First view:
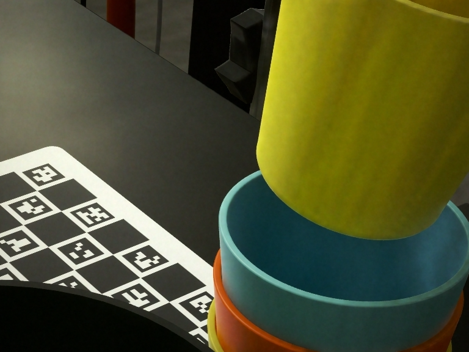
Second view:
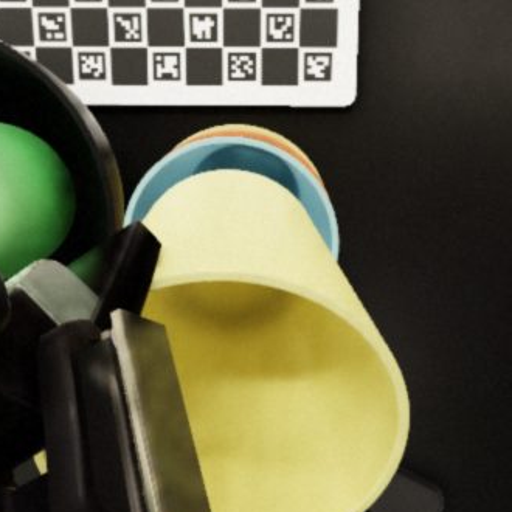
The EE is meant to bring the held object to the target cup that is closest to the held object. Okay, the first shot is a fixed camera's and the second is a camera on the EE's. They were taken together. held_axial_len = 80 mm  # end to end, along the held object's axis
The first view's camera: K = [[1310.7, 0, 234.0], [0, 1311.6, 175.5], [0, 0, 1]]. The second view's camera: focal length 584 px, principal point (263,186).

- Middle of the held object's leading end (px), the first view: (348,177)
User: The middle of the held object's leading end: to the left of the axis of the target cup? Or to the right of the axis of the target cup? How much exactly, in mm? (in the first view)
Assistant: Left, 1.8 mm
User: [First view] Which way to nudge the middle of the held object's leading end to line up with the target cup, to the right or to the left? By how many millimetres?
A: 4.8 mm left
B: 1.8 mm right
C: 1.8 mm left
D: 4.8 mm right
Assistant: B
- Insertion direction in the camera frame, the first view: [-0.08, 0.84, 0.53]
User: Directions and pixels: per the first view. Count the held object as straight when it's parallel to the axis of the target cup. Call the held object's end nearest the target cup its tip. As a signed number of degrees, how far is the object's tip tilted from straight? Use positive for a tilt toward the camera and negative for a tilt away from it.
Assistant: -4°
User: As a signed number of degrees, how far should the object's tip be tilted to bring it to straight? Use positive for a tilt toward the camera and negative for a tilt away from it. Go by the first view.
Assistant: +4°
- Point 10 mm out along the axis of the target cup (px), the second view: (227,253)
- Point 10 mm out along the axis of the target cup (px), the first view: (351,198)
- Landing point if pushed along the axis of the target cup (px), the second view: (232,236)
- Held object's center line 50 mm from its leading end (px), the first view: (403,38)
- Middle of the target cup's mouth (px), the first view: (347,226)
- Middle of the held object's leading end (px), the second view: (228,249)
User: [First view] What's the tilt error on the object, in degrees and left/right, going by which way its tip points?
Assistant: 10° left
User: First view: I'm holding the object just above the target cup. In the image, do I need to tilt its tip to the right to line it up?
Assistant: Yes
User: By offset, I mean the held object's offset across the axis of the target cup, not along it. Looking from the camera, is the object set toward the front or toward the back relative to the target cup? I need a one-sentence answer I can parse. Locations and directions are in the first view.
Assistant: It is set toward the back.
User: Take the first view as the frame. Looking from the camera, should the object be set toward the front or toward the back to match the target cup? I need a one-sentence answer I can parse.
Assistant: It should be set toward the front.
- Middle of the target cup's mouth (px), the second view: (230,244)
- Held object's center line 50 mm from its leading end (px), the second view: (224,343)
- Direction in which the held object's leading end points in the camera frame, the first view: [-0.25, 0.76, 0.60]
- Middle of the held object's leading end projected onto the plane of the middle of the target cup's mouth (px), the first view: (342,220)
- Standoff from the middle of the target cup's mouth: 15.4 mm
